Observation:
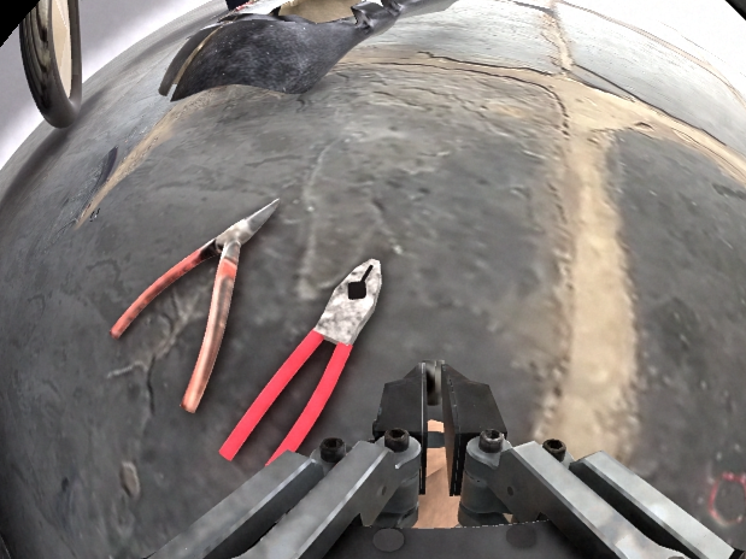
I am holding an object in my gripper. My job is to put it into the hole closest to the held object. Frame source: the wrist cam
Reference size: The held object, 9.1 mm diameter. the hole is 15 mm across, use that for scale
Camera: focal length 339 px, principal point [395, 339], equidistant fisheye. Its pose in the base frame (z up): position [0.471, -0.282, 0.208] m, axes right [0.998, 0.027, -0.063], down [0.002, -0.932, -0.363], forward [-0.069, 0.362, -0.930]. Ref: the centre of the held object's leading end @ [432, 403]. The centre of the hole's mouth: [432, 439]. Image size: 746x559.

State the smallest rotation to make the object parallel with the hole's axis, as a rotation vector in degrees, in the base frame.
[9, 0, 0]
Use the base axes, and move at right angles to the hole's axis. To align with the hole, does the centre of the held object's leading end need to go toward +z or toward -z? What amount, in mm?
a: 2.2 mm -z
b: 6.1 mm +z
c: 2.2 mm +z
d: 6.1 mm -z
a
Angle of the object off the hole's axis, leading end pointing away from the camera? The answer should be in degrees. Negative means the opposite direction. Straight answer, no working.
-9
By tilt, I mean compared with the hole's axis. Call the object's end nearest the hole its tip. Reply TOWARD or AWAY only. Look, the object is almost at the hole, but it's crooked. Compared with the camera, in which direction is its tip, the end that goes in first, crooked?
TOWARD
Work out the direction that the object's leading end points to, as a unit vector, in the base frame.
[0.00, -0.94, -0.34]
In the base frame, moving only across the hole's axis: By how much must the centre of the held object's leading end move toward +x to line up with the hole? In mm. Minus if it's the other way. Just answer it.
0.8
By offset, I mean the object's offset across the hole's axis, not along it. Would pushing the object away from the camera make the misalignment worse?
No
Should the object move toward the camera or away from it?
away
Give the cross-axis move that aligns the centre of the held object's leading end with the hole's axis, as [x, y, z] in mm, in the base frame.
[0.8, 1.2, -2.2]
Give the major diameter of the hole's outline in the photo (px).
34 px
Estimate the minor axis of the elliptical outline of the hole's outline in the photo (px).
14 px
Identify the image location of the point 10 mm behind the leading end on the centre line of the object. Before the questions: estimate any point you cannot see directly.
[432, 379]
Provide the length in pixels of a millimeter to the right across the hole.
2.3
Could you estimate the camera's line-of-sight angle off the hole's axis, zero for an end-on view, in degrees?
66 degrees
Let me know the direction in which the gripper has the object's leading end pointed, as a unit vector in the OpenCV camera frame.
[0.00, 1.00, -0.02]
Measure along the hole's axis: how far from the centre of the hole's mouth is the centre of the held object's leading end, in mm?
16.9 mm
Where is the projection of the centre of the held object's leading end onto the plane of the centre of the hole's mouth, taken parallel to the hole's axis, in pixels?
[431, 441]
